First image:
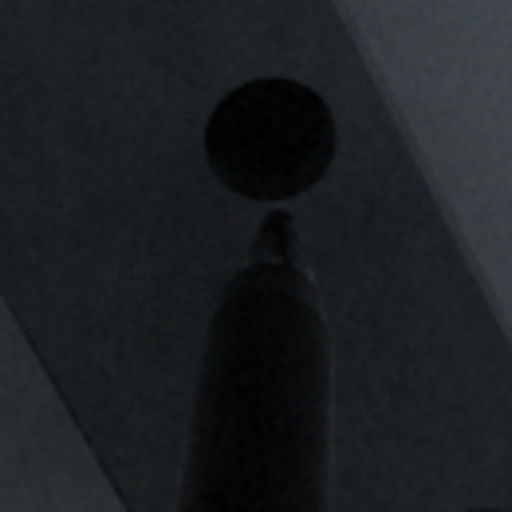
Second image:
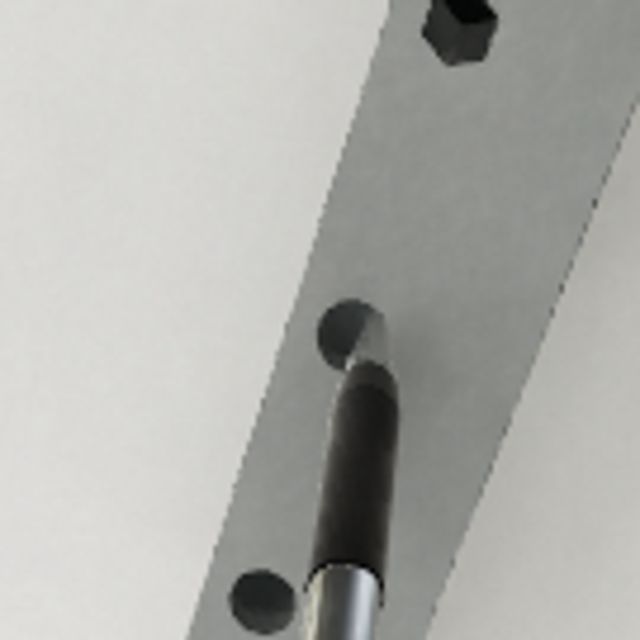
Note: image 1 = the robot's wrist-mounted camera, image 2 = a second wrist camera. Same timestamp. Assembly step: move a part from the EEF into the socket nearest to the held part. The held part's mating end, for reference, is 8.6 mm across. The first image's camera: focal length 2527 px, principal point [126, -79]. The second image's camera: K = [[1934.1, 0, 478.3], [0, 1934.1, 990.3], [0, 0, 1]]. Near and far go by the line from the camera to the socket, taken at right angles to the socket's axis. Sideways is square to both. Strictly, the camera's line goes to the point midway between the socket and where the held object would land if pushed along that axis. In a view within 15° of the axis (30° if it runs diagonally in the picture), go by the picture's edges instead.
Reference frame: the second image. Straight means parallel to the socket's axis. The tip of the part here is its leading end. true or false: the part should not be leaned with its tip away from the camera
false
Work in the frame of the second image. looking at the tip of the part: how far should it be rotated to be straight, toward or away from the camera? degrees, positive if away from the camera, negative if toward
+9°
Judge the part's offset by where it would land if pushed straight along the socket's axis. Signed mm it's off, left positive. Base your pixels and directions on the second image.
-2 mm
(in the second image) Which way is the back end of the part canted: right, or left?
It's canted right.
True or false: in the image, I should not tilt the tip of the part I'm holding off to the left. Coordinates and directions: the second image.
True
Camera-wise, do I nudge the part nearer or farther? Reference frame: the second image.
farther
